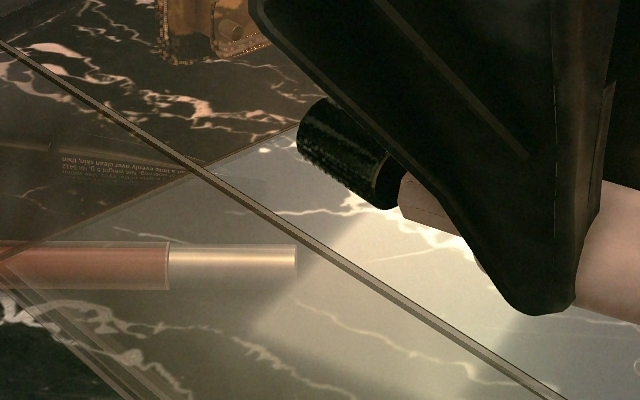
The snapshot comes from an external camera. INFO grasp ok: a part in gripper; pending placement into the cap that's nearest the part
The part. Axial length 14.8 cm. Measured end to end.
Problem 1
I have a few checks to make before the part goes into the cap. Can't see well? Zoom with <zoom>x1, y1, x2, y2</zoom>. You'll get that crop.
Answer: <zoom>330, 110, 470, 250</zoom>
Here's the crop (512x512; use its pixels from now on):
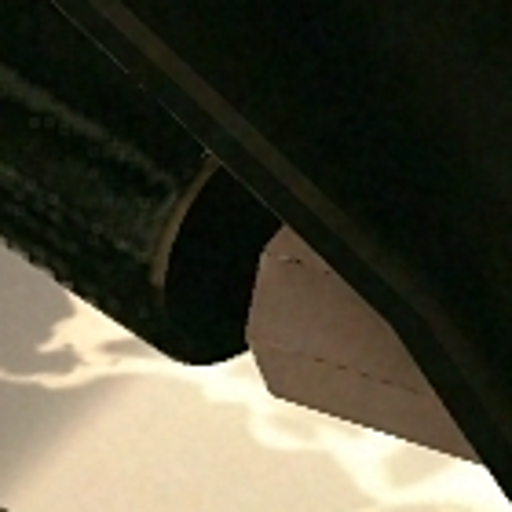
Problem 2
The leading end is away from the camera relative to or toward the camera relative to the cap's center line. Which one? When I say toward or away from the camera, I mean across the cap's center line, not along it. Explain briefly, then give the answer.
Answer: Leading end at [316, 294], cap at [252, 237]
Gap along the axis ≈ 5.0 mm
Pushed straight in, it lands at [255, 257]
Its miss has a component of 13.0 px away from the camera
Scale that way ≈ 9.49 px/mm
Offset = 13.0 / 9.49 = 1.4 mm
Final answer: Away
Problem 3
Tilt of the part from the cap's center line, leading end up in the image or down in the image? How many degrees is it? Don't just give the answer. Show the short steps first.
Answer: Leading end at [316, 294]
10 mm back along its center line: [453, 336]
If it were straight, that would be at [442, 370]
The difference has a component of 35.2 px up in the image
At about 17.54 px/mm, that's 35.2 / 17.54 = 2.0 mm
Its tail end leans asin(2.0 / 10) = 12° that way, so its leading end points down in the image
Final answer: Down, 12°
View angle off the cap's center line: 56°
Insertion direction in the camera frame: [-0.67, -0.44, 0.60]
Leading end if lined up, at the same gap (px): [313, 274]
